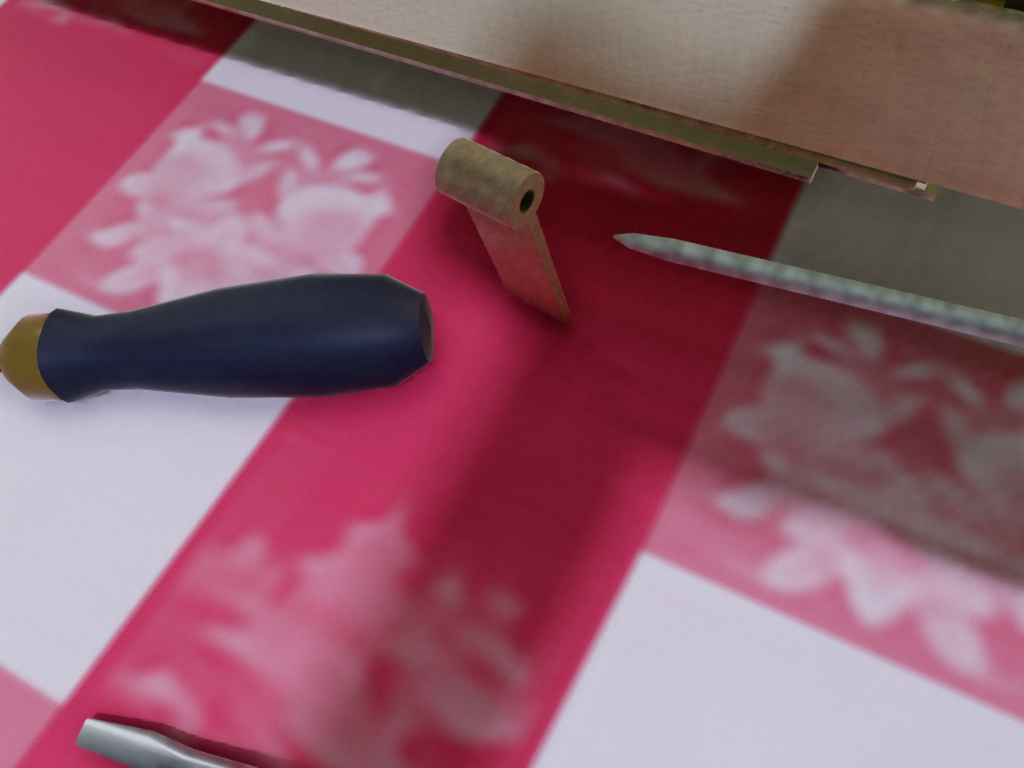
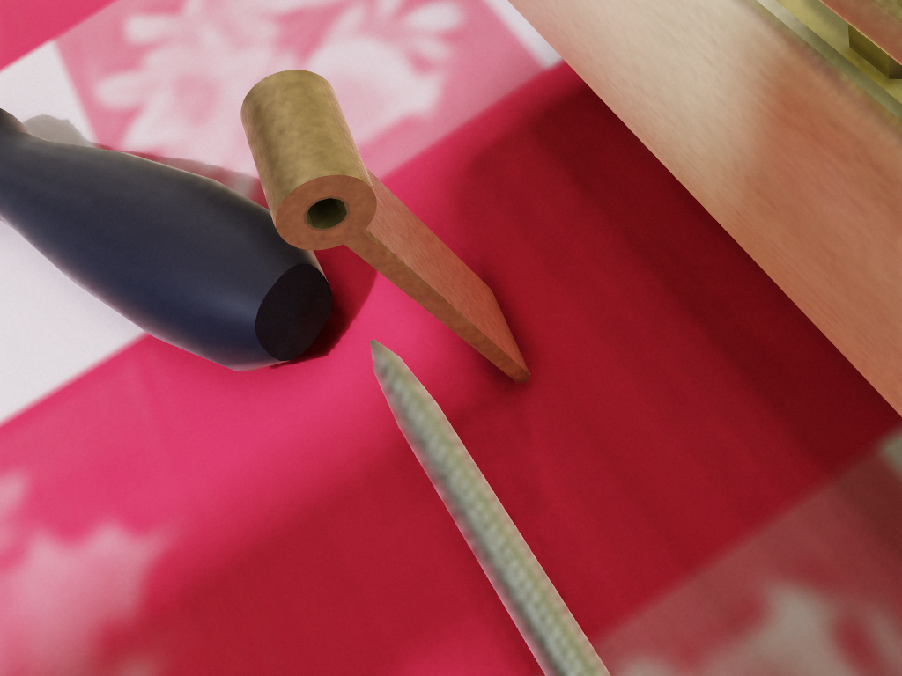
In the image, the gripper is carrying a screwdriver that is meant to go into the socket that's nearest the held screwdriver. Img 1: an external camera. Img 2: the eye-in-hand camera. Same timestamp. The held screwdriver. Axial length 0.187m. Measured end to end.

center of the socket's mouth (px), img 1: (526, 201)
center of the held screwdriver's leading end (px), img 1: (613, 236)
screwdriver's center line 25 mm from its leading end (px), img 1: (735, 265)
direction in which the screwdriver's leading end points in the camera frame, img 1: [-0.88, -0.28, 0.39]
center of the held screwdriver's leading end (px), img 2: (372, 341)
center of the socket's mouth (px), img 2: (326, 213)
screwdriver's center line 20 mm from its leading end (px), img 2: (452, 471)
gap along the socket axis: 21 mm
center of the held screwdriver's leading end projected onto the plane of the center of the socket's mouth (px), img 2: (323, 204)
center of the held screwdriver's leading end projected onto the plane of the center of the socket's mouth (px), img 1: (527, 194)

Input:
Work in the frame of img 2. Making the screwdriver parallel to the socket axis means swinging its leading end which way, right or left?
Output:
right

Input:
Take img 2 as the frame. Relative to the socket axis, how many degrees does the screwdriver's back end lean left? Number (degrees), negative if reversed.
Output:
-9

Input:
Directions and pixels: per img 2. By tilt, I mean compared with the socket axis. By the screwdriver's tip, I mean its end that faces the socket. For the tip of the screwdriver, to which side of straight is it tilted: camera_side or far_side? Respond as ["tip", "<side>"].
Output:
["tip", "far_side"]

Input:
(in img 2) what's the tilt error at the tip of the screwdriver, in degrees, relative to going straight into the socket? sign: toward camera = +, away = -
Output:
-8°

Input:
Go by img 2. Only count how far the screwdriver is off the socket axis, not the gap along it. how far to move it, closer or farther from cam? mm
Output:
farther, 2 mm

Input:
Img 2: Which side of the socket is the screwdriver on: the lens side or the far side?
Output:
the lens side

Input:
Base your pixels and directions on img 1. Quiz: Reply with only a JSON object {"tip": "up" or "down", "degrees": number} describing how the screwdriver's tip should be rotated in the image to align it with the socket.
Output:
{"tip": "up", "degrees": 11}

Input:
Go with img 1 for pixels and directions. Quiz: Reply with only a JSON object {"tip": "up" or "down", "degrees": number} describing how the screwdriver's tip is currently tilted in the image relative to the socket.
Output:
{"tip": "down", "degrees": 11}

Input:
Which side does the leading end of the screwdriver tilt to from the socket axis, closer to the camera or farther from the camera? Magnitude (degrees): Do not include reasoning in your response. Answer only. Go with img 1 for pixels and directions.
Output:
1° closer
